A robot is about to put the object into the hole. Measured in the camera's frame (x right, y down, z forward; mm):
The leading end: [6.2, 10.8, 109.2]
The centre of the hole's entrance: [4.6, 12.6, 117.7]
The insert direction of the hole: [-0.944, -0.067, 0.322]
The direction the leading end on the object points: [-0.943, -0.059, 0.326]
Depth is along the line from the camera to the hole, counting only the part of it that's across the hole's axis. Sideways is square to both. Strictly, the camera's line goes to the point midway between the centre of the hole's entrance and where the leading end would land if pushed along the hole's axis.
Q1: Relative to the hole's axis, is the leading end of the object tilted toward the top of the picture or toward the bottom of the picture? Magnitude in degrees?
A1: 0°

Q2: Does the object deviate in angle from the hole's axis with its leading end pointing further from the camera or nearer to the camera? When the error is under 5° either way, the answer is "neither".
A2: neither

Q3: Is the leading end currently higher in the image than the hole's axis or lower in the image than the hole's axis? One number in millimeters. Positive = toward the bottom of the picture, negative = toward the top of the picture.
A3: -1.1

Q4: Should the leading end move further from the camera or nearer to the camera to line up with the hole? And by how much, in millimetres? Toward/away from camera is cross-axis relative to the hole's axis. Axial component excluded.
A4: further, 7.7 mm
